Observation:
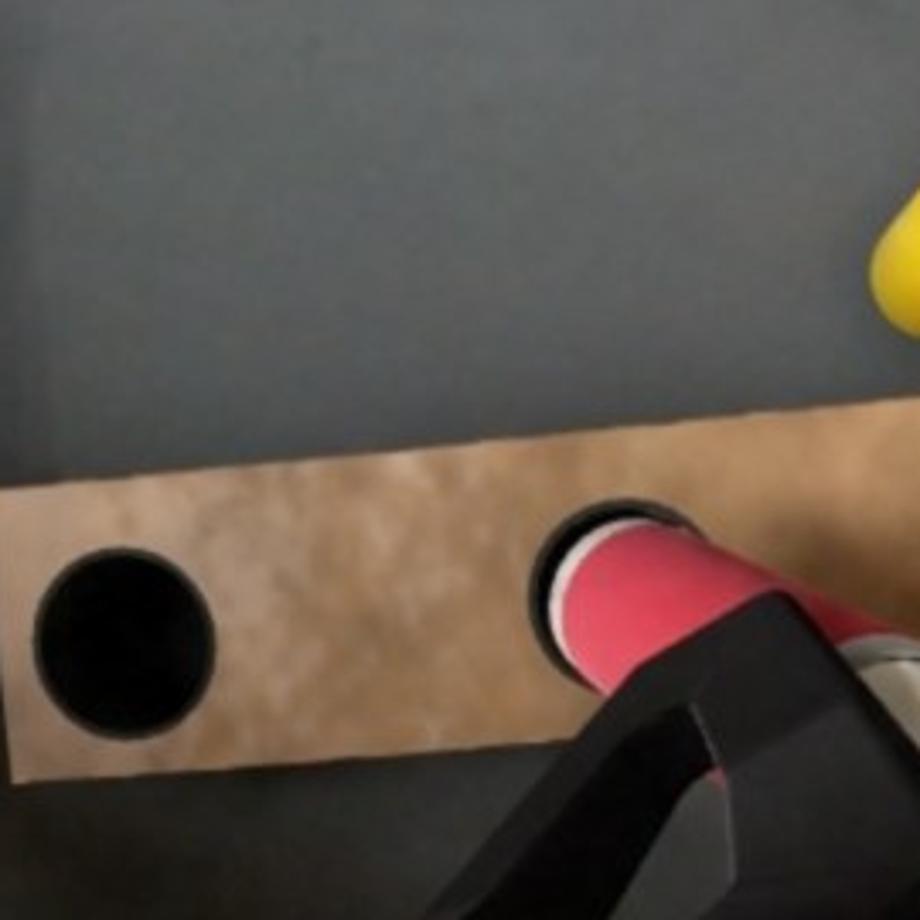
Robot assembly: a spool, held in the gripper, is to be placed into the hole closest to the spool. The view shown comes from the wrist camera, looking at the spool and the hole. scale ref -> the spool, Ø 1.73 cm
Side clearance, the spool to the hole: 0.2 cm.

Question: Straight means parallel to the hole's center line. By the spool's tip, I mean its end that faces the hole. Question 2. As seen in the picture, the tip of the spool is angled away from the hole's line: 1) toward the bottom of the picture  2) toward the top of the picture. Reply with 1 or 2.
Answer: 2

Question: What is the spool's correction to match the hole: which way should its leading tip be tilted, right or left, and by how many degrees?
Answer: Right, 18.6 degrees

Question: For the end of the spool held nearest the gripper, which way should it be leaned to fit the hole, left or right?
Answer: left
